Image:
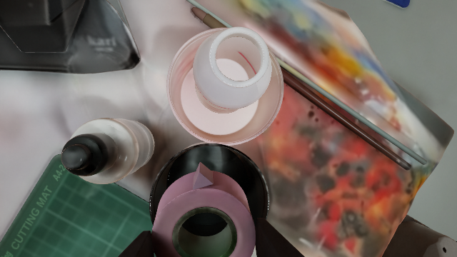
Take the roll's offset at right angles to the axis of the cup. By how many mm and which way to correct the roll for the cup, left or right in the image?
3.6 mm right

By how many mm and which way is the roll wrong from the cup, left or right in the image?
3.6 mm left

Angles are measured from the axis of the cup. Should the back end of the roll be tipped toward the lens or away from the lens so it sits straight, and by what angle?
Toward the lens, 11°

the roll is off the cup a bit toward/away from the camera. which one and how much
toward, 1.7 mm
